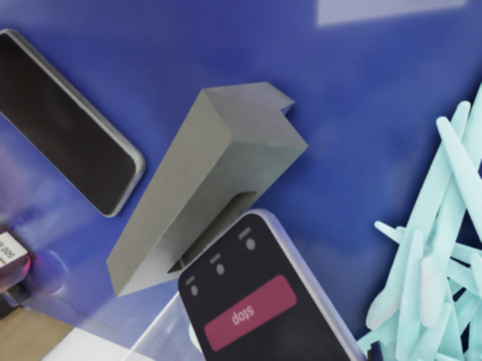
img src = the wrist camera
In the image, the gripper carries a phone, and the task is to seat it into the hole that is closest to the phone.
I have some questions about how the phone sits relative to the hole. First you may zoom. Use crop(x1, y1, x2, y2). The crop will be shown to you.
crop(130, 81, 410, 361)
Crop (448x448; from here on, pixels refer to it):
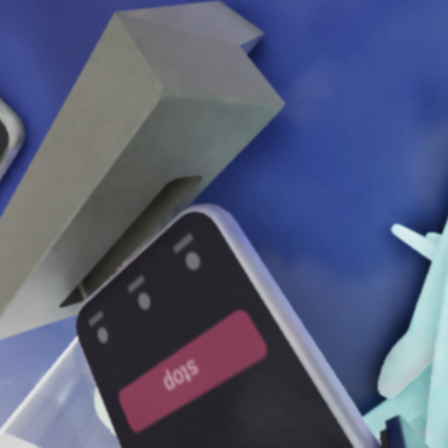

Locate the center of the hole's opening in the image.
[121, 250]

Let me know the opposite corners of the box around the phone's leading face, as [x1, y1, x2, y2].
[80, 200, 201, 306]

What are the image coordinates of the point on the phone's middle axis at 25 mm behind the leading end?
[169, 327]

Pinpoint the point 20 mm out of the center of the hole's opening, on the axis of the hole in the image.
[147, 305]

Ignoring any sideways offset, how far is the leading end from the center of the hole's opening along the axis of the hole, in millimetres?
3.5 mm

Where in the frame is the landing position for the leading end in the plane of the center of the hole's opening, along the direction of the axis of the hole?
[130, 249]

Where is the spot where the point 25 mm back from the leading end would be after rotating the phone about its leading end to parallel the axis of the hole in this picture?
[168, 328]

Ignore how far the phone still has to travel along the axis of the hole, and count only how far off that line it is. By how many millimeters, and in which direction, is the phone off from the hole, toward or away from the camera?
3.3 mm away from the camera

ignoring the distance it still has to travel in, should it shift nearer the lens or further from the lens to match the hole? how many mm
nearer the lens, 3.3 mm

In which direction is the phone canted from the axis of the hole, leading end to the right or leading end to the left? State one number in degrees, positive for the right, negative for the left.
-1

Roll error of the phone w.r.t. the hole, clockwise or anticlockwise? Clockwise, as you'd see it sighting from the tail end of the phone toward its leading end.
Clockwise

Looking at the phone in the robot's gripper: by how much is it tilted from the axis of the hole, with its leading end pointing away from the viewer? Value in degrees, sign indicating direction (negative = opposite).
0
